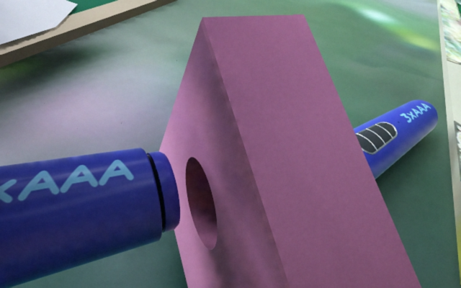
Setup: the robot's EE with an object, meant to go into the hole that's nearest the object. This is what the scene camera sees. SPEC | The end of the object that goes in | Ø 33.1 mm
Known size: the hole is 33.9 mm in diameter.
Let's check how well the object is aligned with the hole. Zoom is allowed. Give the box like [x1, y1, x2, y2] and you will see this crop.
[30, 28, 290, 288]
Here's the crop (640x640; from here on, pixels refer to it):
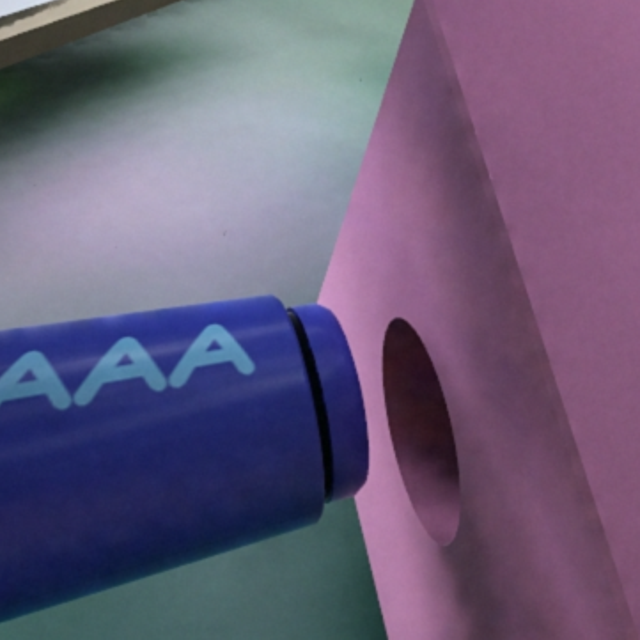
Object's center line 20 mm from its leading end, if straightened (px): (202, 427)
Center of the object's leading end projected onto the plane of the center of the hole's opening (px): (410, 382)
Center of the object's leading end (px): (348, 395)

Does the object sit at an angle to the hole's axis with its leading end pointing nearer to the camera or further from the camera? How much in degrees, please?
1 degree further
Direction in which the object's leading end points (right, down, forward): [0.91, -0.16, 0.39]
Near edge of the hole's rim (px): (451, 425)
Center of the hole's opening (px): (417, 430)

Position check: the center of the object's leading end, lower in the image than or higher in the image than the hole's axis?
Higher
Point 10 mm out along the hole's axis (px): (351, 446)
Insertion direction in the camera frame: [0.91, -0.16, 0.38]

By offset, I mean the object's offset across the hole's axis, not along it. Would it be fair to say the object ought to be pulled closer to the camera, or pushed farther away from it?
pushed

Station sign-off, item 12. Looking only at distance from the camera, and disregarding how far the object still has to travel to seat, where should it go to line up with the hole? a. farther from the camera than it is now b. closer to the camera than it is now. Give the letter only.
a
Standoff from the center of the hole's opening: 9.4 mm
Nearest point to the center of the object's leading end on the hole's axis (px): (355, 445)

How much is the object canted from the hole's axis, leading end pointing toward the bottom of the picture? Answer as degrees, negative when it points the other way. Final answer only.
0
